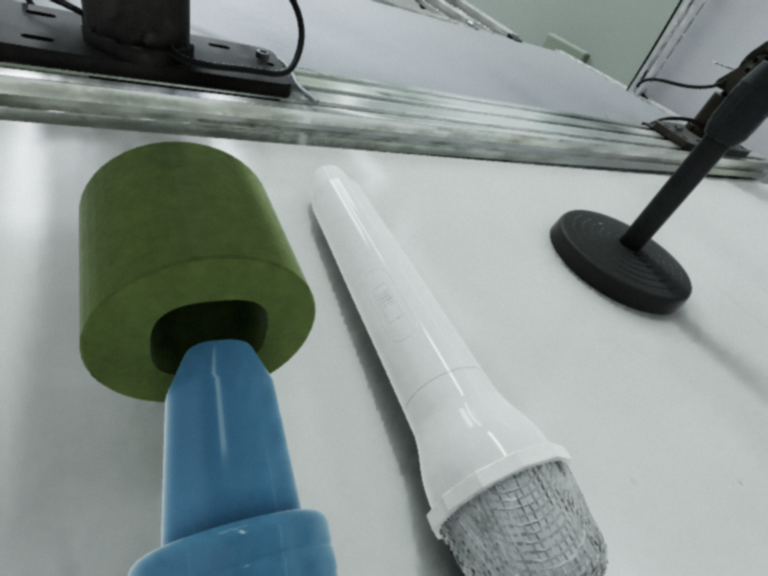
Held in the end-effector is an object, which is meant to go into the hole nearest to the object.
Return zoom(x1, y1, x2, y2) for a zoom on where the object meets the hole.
zoom(40, 136, 480, 576)
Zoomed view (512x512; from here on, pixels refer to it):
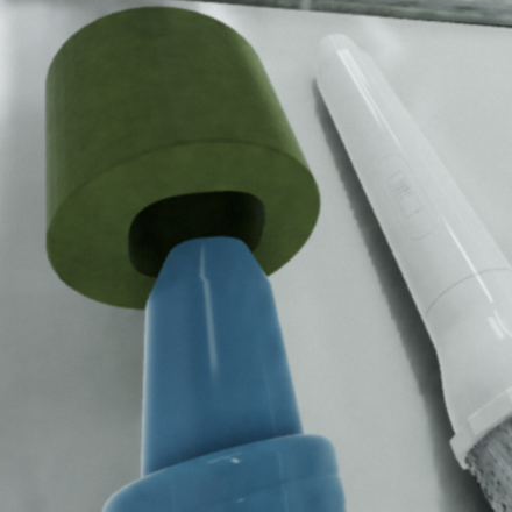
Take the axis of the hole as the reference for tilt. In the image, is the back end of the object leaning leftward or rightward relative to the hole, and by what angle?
Leftward, 7°
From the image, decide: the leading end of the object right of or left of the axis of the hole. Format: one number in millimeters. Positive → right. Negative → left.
0
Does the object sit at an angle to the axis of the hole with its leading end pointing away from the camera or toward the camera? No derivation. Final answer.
Toward
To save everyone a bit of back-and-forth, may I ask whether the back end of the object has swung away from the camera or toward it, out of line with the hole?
Away
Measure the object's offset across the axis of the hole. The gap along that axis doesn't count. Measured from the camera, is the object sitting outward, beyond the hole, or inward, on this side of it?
Outward
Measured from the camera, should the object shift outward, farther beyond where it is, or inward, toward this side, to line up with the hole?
Inward
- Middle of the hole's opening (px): (200, 236)
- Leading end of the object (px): (206, 258)
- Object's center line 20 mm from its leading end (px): (216, 365)
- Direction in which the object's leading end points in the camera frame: [-0.28, -0.81, 0.52]
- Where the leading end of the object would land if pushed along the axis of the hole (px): (203, 244)
